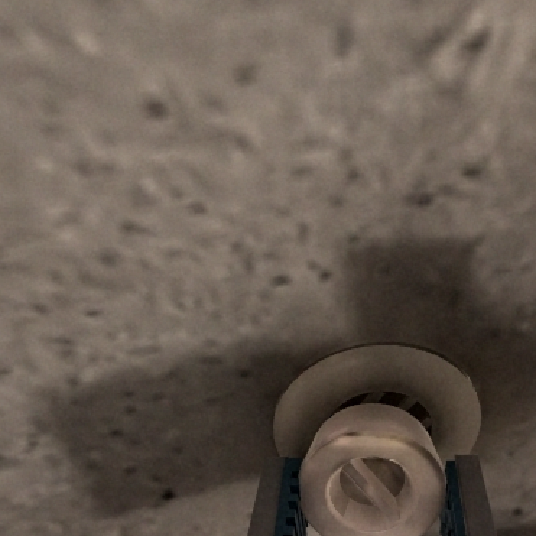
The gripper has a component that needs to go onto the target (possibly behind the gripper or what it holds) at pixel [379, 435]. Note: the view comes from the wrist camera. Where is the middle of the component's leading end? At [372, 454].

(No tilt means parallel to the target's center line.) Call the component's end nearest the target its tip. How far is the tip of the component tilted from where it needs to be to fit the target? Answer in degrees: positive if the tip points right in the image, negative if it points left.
+3°
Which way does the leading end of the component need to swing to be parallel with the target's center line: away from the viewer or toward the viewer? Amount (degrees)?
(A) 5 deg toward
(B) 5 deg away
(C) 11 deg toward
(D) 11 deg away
C
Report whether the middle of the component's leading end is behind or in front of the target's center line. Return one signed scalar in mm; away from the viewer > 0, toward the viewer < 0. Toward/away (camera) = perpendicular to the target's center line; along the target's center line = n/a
-0.6
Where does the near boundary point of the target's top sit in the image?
[371, 356]
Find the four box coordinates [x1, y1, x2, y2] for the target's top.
[279, 357, 475, 500]
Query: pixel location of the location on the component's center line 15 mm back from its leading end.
[372, 491]
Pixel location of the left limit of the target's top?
[280, 446]
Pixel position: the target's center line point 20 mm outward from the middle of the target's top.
[385, 493]
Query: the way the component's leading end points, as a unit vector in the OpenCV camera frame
[-0.02, -0.36, 0.93]
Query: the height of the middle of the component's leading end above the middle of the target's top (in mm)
7.1 mm
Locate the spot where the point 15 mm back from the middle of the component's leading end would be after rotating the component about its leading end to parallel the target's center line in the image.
[376, 500]
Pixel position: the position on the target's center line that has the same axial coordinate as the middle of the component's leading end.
[381, 454]
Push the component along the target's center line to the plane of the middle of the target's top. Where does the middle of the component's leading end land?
[370, 435]
